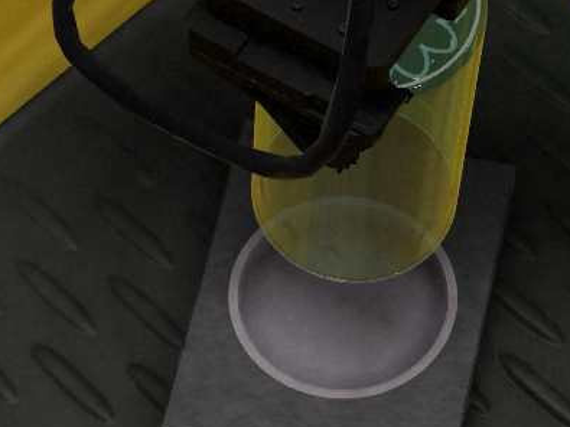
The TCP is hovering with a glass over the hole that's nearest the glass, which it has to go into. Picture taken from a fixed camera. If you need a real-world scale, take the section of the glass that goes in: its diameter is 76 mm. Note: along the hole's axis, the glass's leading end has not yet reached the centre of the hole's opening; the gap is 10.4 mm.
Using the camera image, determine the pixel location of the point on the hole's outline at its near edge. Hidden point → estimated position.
(341,390)
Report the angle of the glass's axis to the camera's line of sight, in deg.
27
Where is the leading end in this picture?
(354,191)
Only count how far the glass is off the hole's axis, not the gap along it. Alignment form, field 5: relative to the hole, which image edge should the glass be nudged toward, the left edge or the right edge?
Left edge
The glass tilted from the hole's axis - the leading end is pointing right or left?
Left
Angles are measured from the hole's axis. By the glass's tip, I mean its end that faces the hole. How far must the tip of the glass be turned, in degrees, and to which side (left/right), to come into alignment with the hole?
3 degrees, right
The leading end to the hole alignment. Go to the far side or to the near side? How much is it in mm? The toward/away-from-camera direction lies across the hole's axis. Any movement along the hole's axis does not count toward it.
38.1 mm to the near side
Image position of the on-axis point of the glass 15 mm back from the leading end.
(356,172)
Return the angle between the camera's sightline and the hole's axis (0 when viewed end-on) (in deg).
28
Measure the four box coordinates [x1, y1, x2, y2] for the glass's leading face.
[251, 101, 457, 283]
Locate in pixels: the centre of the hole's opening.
(342,295)
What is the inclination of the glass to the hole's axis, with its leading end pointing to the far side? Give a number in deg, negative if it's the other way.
3
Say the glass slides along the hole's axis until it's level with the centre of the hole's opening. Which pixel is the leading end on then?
(353,205)
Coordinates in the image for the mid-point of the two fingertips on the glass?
(381,78)
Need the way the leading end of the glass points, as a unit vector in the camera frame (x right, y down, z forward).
[0.03, 0.44, 0.90]
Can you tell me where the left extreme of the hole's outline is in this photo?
(237,294)
